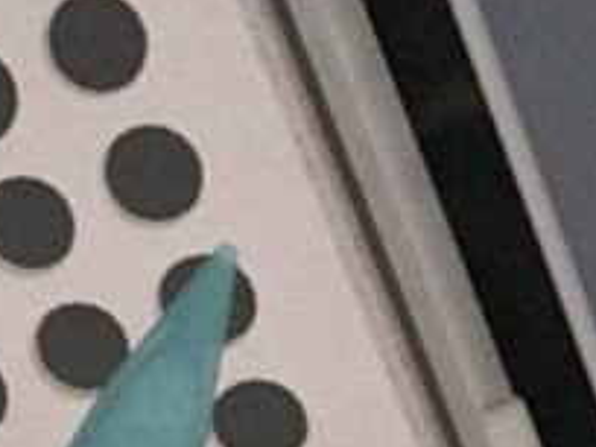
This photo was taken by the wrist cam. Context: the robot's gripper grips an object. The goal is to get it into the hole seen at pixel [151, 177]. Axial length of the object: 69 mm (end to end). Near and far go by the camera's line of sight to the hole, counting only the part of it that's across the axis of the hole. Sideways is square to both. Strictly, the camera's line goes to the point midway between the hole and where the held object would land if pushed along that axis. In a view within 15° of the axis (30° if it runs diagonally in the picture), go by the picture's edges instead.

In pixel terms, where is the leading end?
[226, 254]
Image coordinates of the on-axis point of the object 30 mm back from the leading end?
[153, 413]
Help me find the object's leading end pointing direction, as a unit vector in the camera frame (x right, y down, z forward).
[0.17, -0.36, 0.92]
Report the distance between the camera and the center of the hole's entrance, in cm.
14.3 cm
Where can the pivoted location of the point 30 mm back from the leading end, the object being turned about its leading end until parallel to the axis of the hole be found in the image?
[155, 402]
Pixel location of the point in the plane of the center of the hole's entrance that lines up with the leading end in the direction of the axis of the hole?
[251, 201]
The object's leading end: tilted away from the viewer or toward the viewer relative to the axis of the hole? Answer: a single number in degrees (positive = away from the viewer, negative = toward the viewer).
-1.2
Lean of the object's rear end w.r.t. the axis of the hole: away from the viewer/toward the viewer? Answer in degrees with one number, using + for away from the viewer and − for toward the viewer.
1.2
